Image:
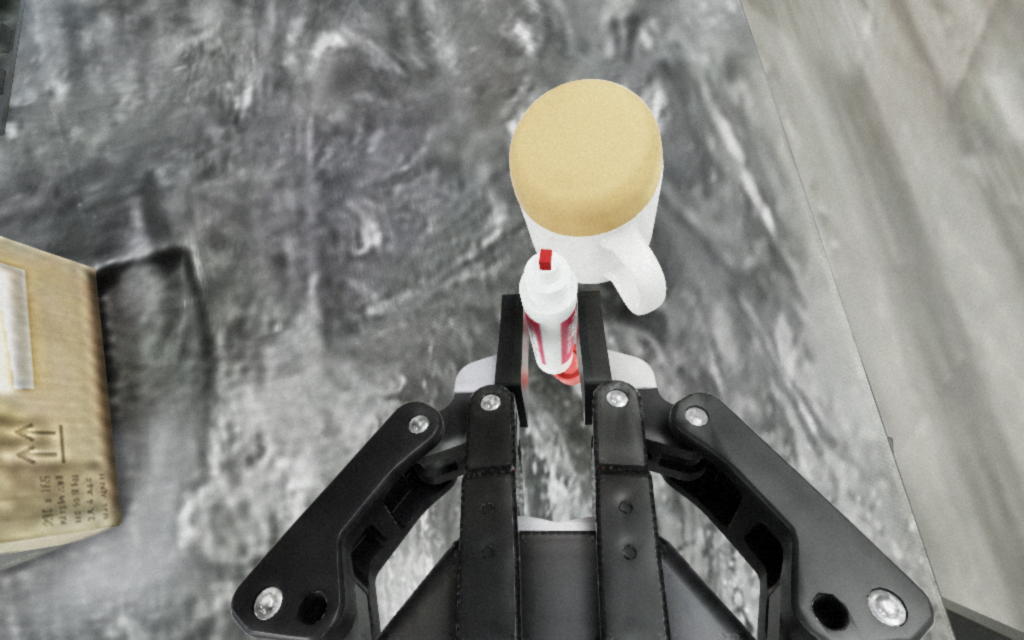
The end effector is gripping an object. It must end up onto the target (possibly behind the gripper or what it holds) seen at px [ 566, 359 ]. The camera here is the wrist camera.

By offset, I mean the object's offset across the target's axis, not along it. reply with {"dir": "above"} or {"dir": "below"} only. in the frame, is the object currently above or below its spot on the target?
{"dir": "above"}
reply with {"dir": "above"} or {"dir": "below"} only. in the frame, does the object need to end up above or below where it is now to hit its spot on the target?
{"dir": "below"}
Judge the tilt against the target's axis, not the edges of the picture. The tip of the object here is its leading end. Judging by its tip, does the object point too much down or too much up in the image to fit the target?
down
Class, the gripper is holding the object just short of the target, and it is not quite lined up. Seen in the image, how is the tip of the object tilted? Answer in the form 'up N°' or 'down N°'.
down 3°
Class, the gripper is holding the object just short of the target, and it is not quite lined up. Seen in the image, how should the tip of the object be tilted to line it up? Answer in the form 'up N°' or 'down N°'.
up 3°
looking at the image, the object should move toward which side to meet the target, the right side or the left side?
the right side
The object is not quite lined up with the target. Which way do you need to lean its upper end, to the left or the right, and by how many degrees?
To the left, 5°
